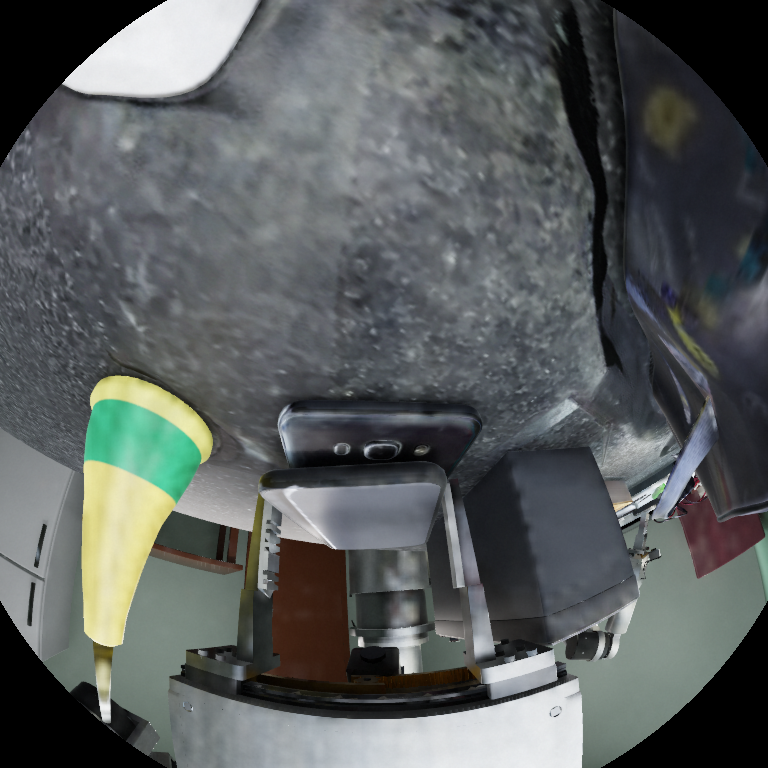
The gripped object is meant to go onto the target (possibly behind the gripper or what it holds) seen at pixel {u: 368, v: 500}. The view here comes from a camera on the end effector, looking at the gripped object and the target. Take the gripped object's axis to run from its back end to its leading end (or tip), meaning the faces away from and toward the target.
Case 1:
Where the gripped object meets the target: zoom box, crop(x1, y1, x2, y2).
crop(170, 230, 570, 630)
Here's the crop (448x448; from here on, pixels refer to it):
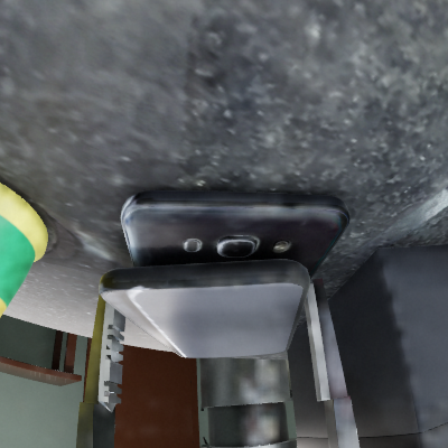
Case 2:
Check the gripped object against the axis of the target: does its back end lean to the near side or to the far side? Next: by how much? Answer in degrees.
2° to the far side
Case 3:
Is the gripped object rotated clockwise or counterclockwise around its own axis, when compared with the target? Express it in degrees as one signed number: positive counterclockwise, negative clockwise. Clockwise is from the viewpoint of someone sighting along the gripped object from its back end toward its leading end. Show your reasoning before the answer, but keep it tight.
Across its leading end, its midline runs from (153, 320) to (292, 313)
Matched to the target, that would run from (150, 317) to (289, 317)
So it's rolled about 12° counterclockwise
Final answer: 12
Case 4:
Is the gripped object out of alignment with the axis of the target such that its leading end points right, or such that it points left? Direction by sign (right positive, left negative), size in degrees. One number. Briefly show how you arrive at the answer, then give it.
Leading end at (221, 319)
10 mm back along its center line: (222, 338)
If it were straight, that would be at (222, 337)
The difference has a component of 0.3 px left
At about 2.05 px/mm, that's 0.3 / 2.05 = 0.1 mm
Its back end leans asin(0.1 / 10) = 1° that way, so its leading end points right
Final answer: 1
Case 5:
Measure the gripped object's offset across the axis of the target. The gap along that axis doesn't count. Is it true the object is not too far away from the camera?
No
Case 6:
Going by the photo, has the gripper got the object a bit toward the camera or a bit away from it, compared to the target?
A bit away from the camera, 12.6 mm.
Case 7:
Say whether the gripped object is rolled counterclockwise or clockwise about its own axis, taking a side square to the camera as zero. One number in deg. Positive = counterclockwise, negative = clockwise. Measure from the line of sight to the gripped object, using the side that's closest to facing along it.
6
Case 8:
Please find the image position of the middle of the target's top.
(222, 303)
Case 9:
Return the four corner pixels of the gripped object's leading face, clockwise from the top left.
(93, 263), (306, 250), (285, 340), (183, 346)
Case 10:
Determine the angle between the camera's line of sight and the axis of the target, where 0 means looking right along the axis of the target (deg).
70
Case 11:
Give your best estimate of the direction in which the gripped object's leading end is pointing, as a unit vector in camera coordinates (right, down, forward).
[-0.05, -0.77, 0.64]
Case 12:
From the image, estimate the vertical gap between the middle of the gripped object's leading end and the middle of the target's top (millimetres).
4.0
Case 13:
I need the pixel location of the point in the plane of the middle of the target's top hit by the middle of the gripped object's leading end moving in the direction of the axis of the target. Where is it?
(221, 311)
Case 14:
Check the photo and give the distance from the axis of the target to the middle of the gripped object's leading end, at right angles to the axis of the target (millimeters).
12.6
